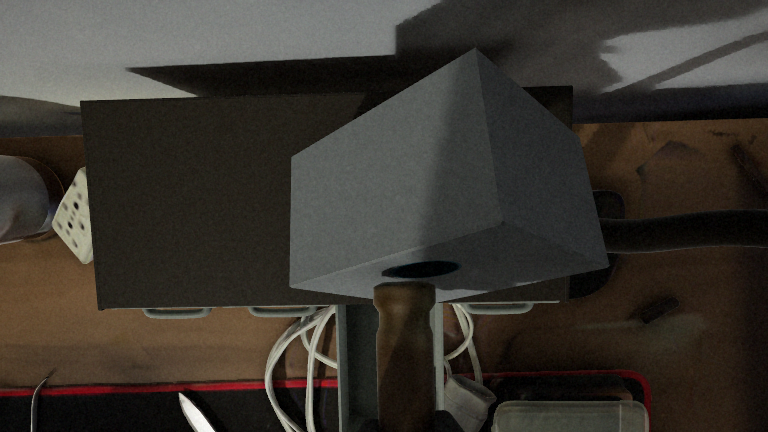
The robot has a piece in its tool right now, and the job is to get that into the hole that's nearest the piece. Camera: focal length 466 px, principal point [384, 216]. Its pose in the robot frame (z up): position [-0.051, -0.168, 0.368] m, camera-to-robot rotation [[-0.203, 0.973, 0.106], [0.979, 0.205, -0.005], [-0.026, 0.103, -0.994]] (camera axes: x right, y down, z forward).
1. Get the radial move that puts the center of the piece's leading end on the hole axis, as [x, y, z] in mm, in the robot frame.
[-0.5, 5.4, -2.0]
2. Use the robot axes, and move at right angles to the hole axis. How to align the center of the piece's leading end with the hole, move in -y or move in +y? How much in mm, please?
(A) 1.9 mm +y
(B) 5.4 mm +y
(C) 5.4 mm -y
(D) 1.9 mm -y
B
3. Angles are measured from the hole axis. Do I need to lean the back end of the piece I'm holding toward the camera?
Yes.
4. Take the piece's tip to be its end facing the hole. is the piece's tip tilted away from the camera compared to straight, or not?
no
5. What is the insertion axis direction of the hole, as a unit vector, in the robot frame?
[-0.86, -0.25, -0.44]
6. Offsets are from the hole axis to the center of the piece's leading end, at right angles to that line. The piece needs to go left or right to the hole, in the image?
Right
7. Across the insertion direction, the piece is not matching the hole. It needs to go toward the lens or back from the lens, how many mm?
Back from the lens, 2.3 mm.
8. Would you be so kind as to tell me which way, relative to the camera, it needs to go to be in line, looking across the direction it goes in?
Away from the camera
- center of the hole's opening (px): [425, 270]
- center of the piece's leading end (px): [403, 281]
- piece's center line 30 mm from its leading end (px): [411, 415]
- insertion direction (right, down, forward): [-0.06, -0.93, 0.35]
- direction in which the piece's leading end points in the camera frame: [-0.05, -0.98, 0.17]
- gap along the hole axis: 2.9 mm
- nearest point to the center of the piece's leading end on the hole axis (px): [426, 281]
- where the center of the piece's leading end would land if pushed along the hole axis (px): [403, 269]
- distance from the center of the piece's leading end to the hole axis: 5.8 mm
